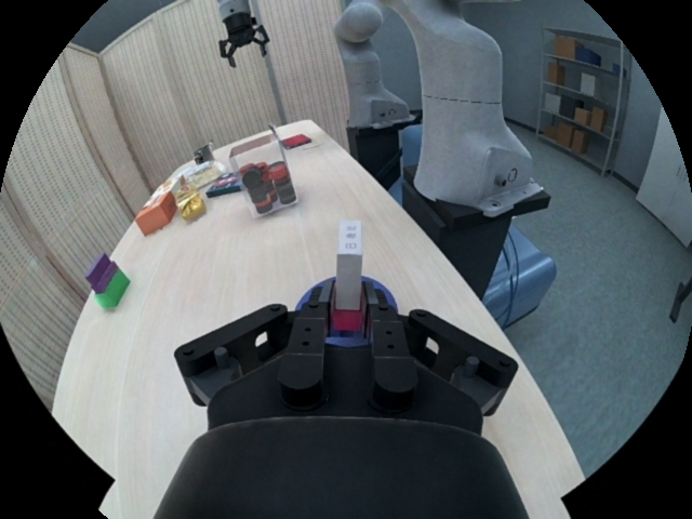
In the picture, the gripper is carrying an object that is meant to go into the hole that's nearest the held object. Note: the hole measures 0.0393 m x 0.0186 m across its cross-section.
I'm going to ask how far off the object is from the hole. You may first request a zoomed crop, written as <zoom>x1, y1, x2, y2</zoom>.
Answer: <zoom>230, 190, 400, 360</zoom>
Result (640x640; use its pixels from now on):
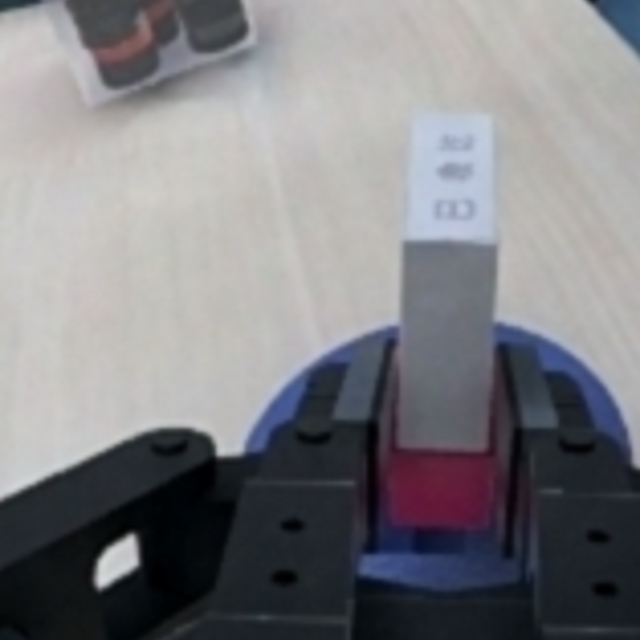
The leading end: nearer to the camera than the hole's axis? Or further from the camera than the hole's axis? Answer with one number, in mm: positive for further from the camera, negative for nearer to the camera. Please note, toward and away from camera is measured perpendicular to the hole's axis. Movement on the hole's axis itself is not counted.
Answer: -1
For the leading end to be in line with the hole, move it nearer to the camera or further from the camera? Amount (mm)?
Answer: 1 mm further
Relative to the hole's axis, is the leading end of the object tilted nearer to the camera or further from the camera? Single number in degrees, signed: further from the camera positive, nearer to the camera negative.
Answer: -1.1
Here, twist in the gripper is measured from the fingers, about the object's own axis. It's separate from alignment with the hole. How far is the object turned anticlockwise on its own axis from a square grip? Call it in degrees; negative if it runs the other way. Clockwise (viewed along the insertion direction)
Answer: 0.0
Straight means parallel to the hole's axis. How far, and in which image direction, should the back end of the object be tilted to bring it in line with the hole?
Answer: 10.6° to the left
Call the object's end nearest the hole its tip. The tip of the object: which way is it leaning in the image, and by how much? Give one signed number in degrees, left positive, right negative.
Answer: 10.6°
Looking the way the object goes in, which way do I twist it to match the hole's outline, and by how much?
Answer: Clockwise, 3.8°
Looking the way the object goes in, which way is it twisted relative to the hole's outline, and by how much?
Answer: Counterclockwise, 3.8°
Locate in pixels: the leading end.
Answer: (442, 445)
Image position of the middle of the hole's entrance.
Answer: (426, 468)
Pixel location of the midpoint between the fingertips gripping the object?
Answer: (444, 407)
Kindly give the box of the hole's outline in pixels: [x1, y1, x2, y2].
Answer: [369, 390, 478, 554]
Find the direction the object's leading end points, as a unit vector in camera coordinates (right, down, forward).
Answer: [-0.02, 0.76, 0.65]
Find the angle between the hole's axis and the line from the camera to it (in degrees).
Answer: 34.2
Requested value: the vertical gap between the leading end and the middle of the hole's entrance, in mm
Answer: 8
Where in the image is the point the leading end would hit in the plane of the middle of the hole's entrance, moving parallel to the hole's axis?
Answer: (447, 466)
